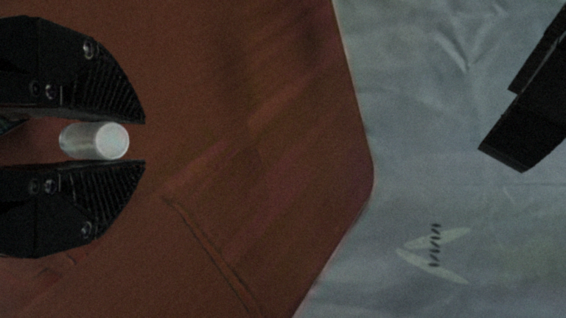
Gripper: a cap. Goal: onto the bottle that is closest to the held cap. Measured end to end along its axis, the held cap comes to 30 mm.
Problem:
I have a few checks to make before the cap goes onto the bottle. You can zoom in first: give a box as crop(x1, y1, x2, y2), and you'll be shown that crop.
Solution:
crop(0, 30, 180, 210)
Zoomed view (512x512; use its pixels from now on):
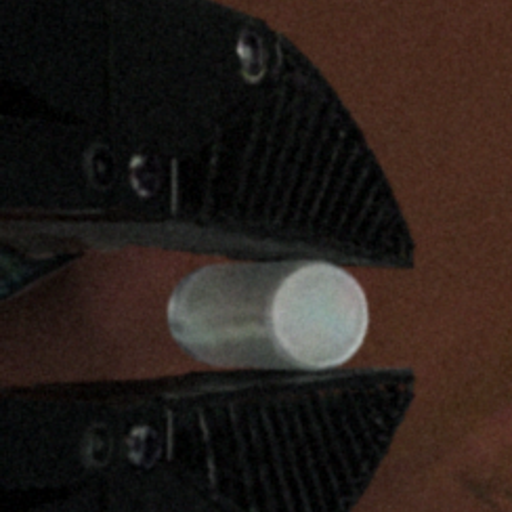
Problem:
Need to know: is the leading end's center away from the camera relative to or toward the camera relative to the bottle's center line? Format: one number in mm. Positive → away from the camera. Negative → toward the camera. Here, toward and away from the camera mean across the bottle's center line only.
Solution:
5
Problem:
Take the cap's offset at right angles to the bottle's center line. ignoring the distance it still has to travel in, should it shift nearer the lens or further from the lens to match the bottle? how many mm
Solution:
nearer the lens, 5 mm
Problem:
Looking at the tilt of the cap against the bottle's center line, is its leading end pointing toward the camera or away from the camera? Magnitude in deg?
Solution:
Away, 3°
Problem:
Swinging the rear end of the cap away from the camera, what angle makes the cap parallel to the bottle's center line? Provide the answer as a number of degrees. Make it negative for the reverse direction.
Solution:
3
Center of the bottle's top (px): [105, 214]
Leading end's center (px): [221, 315]
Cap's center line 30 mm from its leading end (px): [321, 315]
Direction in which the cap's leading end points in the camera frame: [-0.78, -0.03, 0.63]
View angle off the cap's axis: 25°
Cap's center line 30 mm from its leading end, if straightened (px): [330, 315]
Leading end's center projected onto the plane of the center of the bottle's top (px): [147, 315]
